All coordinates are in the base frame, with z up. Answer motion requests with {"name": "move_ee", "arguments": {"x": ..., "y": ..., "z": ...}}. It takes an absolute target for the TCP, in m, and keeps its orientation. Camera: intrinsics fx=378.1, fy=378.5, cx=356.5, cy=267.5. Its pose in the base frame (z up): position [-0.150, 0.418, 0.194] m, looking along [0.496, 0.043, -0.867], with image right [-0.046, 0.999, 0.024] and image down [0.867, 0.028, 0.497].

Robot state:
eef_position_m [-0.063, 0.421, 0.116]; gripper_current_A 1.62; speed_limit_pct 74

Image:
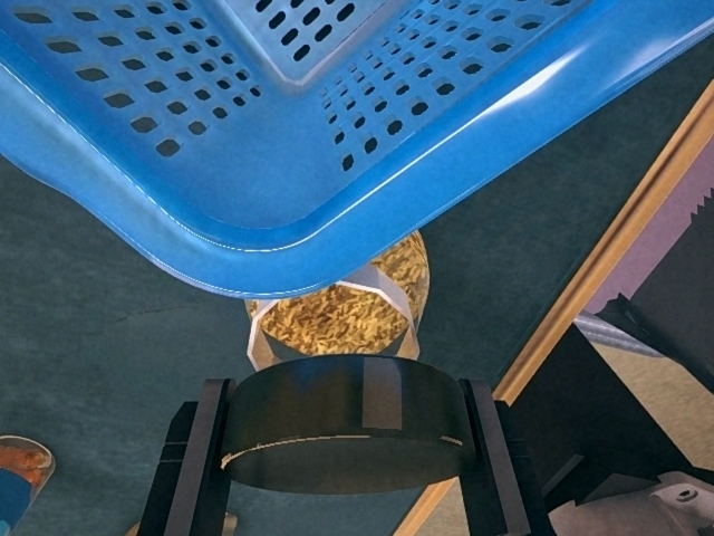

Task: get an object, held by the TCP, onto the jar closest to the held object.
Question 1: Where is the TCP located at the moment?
[-0.063, 0.421, 0.116]
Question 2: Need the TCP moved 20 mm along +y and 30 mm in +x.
{"name": "move_ee", "arguments": {"x": -0.033, "y": 0.441, "z": 0.116}}
